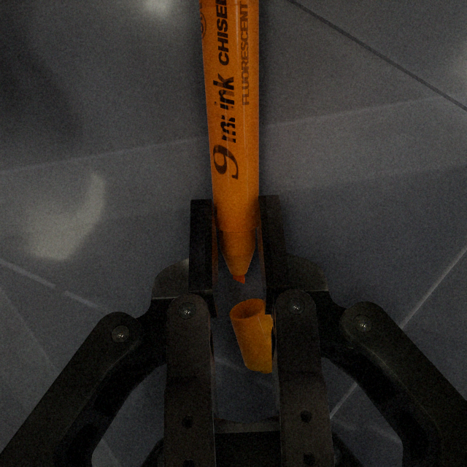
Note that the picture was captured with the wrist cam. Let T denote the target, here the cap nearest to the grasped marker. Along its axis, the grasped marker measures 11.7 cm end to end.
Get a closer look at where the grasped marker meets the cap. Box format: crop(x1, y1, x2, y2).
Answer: crop(180, 210, 310, 340)
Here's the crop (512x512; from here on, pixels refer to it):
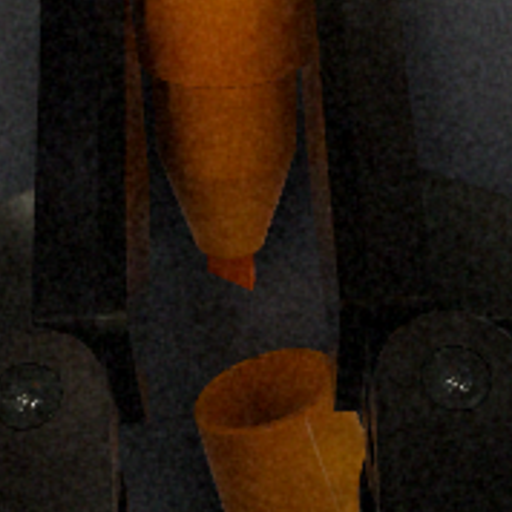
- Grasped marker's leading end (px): (237, 285)
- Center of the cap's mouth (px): (265, 389)
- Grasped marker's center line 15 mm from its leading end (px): (232, 156)
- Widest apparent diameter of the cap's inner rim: 130 px
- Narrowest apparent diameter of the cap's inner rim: 64 px
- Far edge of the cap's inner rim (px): (255, 360)
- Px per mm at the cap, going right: 9.5
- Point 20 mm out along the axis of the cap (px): (205, 223)
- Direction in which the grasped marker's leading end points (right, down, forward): [0.04, 0.91, 0.41]
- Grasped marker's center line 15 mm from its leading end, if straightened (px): (191, 157)

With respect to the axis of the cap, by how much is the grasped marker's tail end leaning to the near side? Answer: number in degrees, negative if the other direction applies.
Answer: 8.0

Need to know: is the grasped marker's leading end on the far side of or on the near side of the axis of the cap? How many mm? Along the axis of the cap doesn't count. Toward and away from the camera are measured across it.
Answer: 1.6 mm to the far side

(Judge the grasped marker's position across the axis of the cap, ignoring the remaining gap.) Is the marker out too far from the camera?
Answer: Yes
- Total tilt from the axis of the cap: 17.0 degrees
